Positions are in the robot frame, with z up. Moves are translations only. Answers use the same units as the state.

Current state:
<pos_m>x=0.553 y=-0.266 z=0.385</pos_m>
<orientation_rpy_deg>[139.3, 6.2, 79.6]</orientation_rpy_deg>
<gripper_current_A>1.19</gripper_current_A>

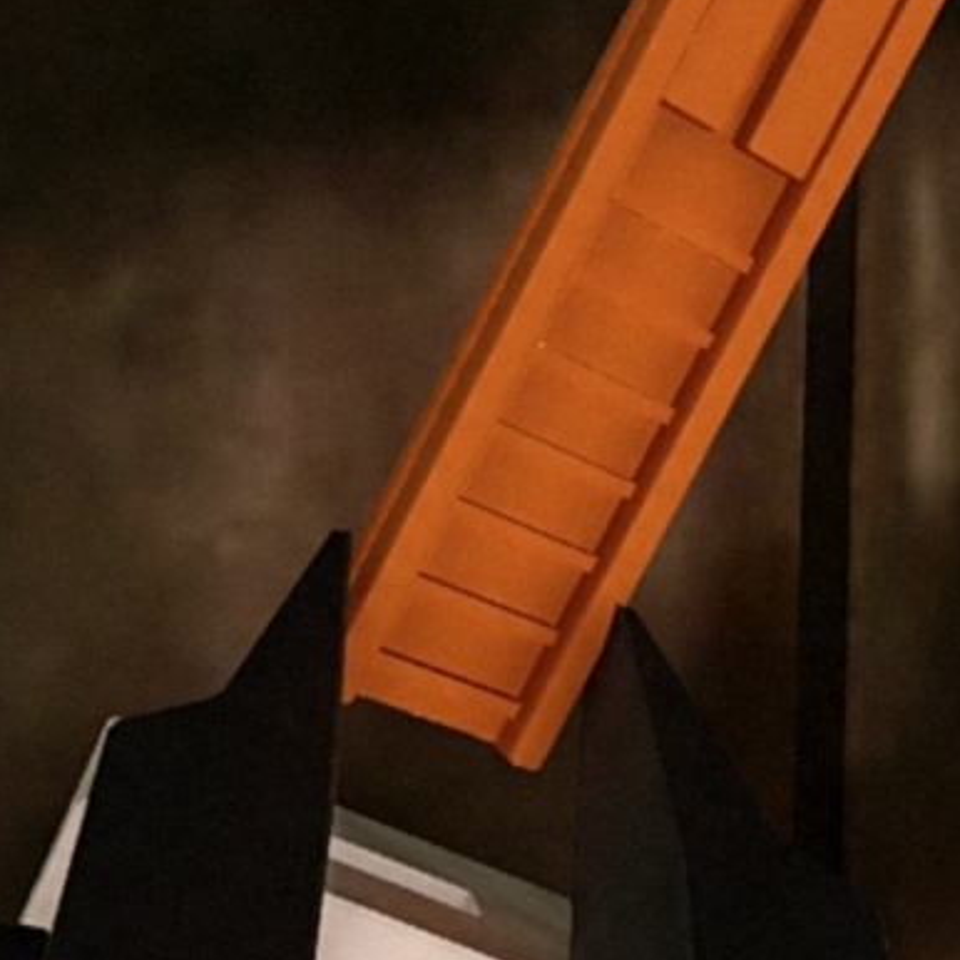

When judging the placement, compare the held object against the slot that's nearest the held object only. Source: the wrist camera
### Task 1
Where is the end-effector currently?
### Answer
x=0.553 y=-0.266 z=0.385

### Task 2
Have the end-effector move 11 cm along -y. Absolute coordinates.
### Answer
x=0.553 y=-0.376 z=0.385

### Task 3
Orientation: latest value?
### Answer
[139.3, 6.2, 79.6]
